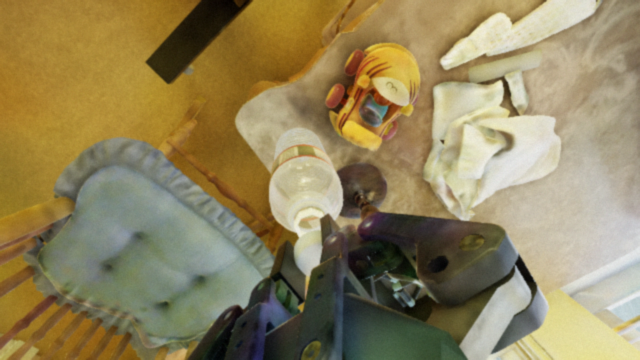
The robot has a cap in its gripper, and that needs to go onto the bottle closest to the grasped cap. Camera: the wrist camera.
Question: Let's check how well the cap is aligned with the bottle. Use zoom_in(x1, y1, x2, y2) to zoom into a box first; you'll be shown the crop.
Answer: zoom_in(270, 180, 370, 280)
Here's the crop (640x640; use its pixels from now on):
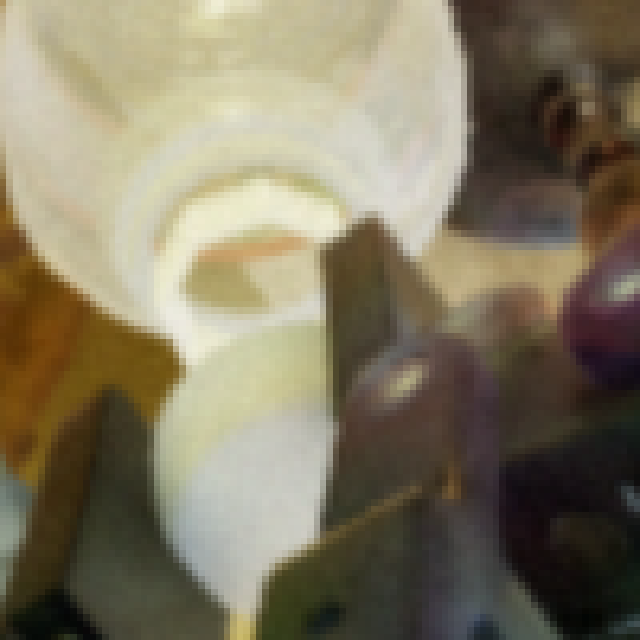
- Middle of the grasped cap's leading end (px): (296, 441)
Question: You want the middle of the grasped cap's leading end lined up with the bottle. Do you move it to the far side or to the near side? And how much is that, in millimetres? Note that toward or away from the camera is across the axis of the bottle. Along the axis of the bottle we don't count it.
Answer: Near side, 4 mm
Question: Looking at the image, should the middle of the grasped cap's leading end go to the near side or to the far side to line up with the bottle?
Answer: Near side
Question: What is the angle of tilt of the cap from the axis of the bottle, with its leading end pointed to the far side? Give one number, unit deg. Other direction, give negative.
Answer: 0.4
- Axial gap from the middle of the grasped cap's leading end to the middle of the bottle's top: 19 mm
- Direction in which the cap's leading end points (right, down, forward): [-0.13, -0.39, 0.91]
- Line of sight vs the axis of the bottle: 34.3 degrees
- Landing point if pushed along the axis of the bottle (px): (277, 328)
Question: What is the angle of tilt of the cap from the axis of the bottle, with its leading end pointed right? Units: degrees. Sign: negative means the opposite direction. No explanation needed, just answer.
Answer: -0.7
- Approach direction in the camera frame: [-0.12, -0.40, 0.91]
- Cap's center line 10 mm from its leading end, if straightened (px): (308, 511)
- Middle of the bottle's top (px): (263, 303)
